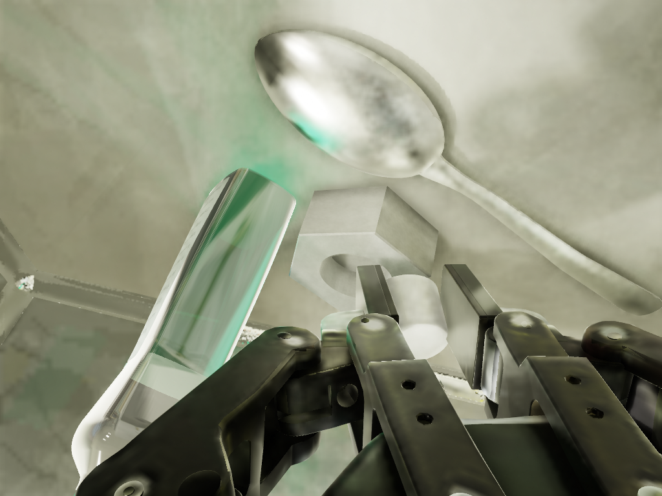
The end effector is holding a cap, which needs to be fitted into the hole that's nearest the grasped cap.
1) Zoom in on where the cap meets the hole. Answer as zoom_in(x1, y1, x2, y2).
zoom_in(240, 160, 520, 440)
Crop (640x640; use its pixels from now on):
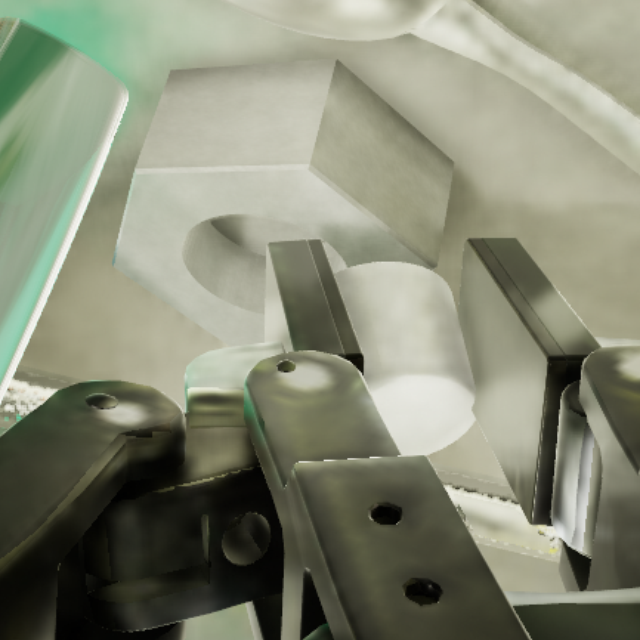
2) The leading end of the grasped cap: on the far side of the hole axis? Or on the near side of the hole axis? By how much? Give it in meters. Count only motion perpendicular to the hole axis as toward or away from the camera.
0.0047 m to the near side
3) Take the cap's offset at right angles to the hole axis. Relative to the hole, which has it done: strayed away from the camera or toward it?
toward
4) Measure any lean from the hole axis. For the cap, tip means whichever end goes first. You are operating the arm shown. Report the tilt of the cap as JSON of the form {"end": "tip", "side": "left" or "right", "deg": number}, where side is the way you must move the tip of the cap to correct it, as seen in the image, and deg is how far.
{"end": "tip", "side": "right", "deg": 19}
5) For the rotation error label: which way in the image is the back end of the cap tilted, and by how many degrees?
Right, 19°
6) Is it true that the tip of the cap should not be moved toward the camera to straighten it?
No
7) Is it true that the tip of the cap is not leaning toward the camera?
Yes
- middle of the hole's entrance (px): (264, 267)
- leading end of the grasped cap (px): (370, 312)
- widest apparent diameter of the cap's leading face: 165 px
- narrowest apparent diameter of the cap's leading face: 95 px
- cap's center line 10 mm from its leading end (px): (383, 371)
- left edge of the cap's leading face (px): (289, 314)
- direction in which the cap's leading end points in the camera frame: [-0.09, -0.74, 0.66]
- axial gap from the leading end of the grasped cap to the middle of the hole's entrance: 0.0064 m
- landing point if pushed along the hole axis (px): (378, 276)
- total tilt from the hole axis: 20°
